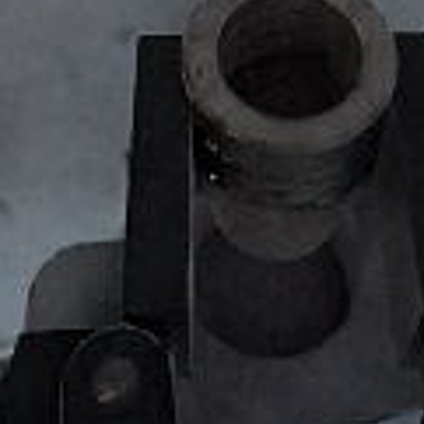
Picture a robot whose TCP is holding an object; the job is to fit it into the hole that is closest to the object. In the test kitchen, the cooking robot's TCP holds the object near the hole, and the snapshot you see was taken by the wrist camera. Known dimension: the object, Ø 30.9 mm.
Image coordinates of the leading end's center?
(276, 192)
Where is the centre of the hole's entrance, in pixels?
(271, 249)
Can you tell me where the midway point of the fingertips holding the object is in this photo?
(283, 72)
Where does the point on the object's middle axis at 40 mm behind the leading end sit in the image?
(288, 57)
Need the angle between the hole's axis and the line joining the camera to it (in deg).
18°
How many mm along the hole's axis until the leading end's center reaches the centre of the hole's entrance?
6.0 mm
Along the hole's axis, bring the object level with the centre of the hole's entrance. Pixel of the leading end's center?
(274, 205)
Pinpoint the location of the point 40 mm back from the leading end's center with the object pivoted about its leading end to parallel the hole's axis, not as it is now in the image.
(288, 80)
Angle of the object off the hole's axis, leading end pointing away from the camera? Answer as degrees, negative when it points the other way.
-5
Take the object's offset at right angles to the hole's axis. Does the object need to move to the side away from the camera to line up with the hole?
No
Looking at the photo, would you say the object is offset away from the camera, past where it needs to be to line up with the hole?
Yes
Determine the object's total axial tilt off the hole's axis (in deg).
5°
